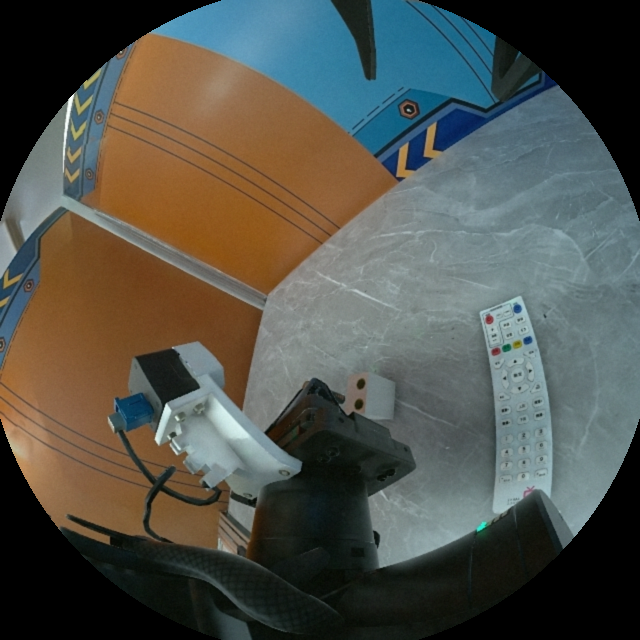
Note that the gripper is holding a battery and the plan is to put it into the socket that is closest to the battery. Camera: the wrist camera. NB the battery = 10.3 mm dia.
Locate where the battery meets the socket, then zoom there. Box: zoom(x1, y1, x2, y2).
zoom(300, 350, 400, 450)
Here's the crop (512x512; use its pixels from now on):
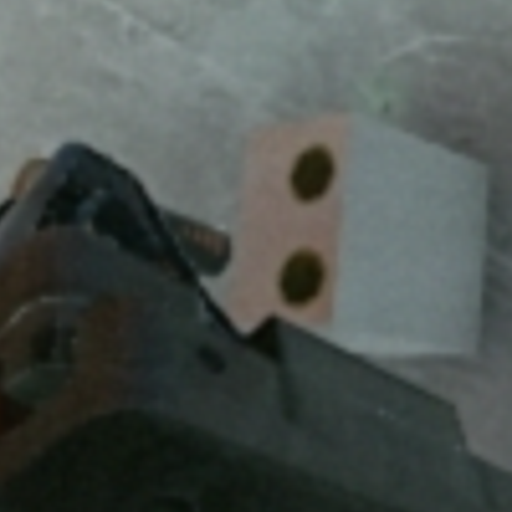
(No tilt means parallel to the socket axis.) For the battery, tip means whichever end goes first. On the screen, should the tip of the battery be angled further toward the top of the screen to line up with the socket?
Yes
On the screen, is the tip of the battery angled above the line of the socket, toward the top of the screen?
No
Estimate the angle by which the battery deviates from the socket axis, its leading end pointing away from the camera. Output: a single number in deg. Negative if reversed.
-2
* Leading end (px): (216, 254)
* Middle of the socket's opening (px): (301, 278)
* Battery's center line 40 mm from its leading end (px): (43, 191)
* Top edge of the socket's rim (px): (308, 252)
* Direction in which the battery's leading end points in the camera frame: [0.77, 0.45, 0.45]
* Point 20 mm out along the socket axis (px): (230, 260)
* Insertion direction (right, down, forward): [0.76, 0.40, 0.50]
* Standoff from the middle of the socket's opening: 23.8 mm
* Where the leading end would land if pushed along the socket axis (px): (301, 276)
